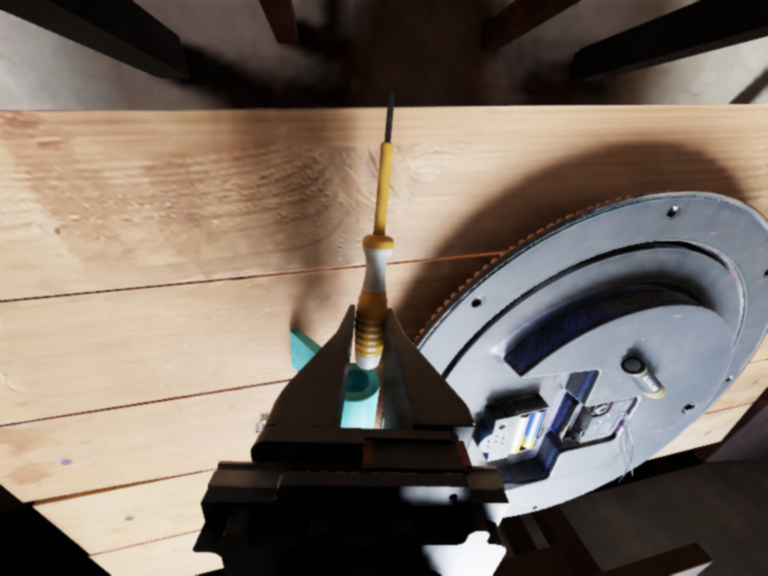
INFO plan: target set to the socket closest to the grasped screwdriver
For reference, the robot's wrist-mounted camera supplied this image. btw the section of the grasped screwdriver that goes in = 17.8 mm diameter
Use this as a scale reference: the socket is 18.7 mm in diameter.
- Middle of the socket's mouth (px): [354, 380]
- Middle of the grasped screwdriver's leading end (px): [366, 364]
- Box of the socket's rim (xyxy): [338, 369, 369, 392]
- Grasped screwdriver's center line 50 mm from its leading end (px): [374, 284]
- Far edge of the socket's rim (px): [355, 369]
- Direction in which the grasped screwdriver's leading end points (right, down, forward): [-0.10, 0.95, 0.29]
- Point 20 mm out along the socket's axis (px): [356, 353]
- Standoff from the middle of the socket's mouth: 9.0 mm
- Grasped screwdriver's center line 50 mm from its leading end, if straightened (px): [375, 290]
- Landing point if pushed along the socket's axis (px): [365, 376]
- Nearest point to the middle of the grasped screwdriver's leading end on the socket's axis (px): [355, 368]

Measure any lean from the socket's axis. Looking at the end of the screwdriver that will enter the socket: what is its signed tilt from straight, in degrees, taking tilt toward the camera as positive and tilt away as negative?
9°

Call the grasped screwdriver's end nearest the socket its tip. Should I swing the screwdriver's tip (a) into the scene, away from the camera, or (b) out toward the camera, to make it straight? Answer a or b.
a

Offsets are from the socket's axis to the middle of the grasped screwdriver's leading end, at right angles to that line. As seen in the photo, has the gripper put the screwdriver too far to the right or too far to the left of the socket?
It has put it too far to the right.

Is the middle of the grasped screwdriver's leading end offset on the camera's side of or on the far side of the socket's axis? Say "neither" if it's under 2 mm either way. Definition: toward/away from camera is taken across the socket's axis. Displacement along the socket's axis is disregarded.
Far side

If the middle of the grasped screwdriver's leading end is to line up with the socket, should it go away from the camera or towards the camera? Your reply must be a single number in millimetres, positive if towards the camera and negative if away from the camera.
4.1
